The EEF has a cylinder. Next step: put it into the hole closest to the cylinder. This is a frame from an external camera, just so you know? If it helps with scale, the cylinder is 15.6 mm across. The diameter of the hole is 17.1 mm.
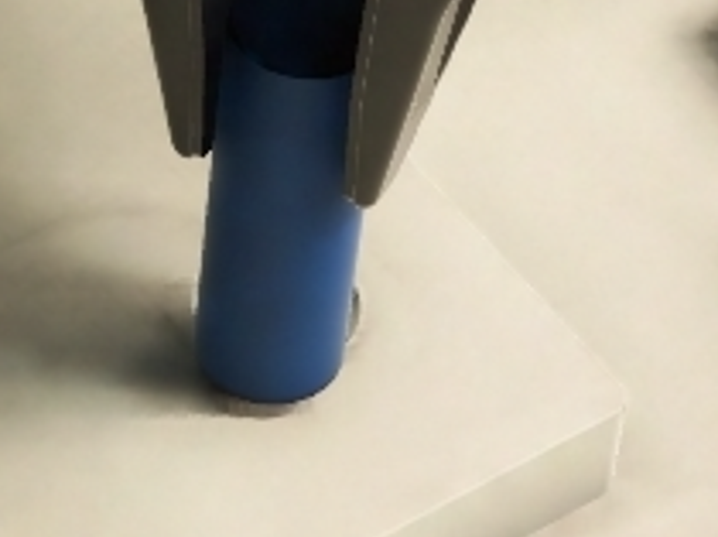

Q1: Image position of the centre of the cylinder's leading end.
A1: [268, 349]
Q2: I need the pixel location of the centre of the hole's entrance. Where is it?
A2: [276, 303]
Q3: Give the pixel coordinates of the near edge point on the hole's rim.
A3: [271, 367]
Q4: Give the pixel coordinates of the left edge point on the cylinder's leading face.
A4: [192, 342]
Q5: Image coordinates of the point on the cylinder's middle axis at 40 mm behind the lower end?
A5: [300, 81]
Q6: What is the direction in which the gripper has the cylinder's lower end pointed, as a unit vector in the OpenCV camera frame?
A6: [-0.08, 0.66, 0.75]
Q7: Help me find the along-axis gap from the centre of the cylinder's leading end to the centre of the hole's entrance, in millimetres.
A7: 1.6 mm
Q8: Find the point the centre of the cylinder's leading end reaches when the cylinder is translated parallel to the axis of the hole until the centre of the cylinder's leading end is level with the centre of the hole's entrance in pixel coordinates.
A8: [267, 359]
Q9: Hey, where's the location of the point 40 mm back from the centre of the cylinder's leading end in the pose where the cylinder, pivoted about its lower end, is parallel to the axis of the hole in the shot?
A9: [290, 83]
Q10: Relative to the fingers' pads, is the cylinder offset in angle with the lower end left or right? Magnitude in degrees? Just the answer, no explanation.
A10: Right, 1°
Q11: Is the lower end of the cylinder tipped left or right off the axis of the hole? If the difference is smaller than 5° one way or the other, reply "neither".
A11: neither
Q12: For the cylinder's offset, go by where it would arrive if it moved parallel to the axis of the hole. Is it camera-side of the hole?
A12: Yes.
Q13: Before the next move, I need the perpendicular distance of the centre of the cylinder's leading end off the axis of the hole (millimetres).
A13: 7.6 mm
